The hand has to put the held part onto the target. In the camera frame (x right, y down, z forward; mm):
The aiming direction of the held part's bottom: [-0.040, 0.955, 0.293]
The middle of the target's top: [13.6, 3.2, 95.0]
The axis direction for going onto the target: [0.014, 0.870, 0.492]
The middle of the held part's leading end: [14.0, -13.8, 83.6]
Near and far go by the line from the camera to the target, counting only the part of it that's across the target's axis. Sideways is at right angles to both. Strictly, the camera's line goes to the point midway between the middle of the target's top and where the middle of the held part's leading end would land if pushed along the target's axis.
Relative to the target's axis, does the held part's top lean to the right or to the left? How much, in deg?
Right, 1°
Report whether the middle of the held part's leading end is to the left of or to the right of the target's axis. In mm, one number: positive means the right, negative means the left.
+1
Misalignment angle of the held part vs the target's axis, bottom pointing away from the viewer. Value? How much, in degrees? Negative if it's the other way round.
-13
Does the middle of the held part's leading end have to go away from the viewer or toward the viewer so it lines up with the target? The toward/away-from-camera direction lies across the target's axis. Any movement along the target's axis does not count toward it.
Away
